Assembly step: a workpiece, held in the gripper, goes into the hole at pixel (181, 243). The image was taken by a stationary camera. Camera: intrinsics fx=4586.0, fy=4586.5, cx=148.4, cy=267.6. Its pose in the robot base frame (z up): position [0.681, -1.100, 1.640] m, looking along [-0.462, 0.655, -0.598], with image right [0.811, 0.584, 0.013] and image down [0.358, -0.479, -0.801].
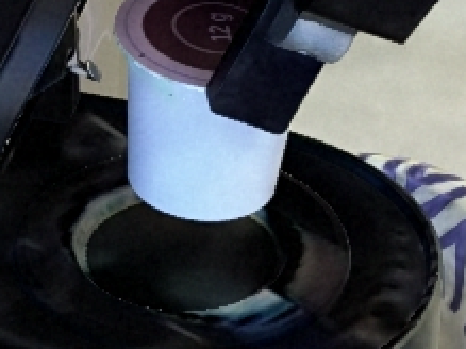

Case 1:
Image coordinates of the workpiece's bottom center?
[201, 180]

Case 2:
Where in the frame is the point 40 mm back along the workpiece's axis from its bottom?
[216, 45]

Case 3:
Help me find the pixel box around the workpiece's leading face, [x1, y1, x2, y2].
[127, 138, 274, 223]

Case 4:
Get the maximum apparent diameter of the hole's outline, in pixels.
217 px

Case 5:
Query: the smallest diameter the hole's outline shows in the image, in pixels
129 px

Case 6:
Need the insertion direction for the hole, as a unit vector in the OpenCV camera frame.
[-0.01, 0.80, 0.60]

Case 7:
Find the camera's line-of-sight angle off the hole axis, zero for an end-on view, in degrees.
54°

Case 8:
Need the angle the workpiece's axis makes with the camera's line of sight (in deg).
56°

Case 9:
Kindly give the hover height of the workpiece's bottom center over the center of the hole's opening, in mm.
19.4 mm

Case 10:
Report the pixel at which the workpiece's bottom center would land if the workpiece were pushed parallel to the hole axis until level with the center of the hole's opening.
[199, 243]

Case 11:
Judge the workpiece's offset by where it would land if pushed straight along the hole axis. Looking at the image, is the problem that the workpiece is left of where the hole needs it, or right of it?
It's right of it.

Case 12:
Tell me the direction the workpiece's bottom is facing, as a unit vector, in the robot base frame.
[-0.05, -0.06, -1.00]

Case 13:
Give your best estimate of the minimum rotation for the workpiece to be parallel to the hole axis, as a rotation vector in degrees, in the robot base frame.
[3, -3, 0]

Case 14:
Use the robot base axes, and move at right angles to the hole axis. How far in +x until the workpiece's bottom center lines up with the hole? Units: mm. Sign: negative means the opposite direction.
-3.6

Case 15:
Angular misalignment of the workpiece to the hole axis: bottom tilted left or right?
Left

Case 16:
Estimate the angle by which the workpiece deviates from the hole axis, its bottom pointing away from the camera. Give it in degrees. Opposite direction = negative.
-1
